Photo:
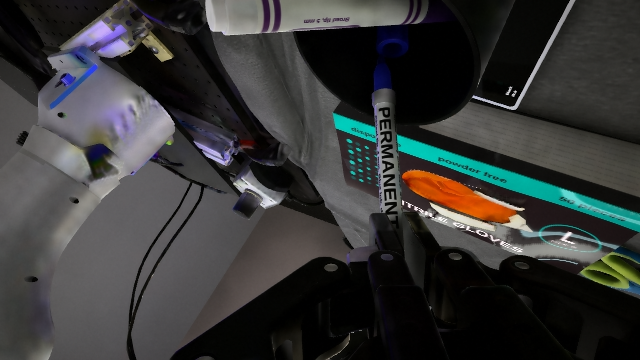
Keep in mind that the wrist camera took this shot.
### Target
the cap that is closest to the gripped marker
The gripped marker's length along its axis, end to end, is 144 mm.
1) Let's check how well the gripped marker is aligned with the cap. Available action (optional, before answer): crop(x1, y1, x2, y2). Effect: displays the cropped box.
crop(330, 30, 430, 130)
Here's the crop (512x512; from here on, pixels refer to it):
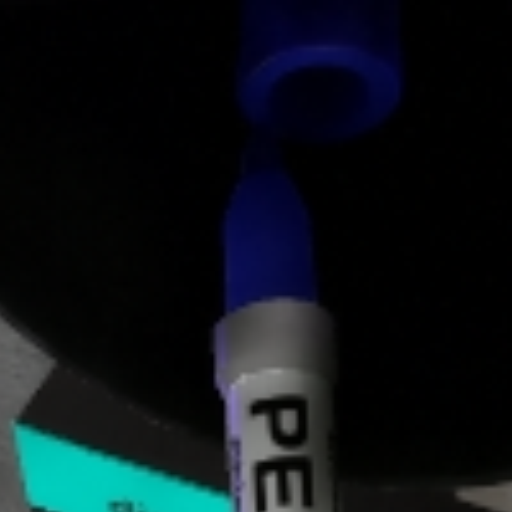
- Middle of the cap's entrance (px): [318, 97]
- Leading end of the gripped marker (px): [259, 127]
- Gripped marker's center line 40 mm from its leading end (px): [284, 492]
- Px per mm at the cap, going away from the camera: 6.3
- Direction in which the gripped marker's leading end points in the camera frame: [-0.01, -0.95, 0.31]
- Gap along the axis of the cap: 1.7 mm
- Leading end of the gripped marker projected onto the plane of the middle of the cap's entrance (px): [259, 112]

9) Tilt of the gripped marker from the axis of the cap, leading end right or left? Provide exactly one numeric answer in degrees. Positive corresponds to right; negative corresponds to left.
-4

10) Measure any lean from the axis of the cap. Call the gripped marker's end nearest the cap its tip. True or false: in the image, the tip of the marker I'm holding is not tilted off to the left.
False

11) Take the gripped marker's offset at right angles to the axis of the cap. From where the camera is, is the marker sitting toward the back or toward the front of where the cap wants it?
back

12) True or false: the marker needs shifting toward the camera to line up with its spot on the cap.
True
